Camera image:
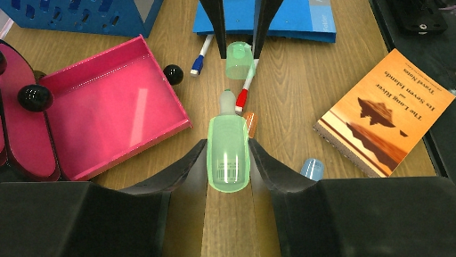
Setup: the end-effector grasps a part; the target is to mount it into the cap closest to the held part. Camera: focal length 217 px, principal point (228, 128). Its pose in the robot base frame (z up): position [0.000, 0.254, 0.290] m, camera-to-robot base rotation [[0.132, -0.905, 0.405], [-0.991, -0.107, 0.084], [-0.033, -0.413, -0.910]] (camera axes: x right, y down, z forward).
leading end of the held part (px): (227, 89)
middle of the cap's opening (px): (240, 72)
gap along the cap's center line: 17.6 mm
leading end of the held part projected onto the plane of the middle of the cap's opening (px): (227, 74)

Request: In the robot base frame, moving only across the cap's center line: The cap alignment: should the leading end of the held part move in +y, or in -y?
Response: -y

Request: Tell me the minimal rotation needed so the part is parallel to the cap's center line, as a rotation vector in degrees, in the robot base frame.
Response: [0, -1, 0]

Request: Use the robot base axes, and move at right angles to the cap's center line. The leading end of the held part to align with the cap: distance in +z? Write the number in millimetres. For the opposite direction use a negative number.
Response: 1.2

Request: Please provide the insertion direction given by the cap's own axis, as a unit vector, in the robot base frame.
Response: [0.97, 0.15, -0.20]
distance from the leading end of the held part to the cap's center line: 11.4 mm
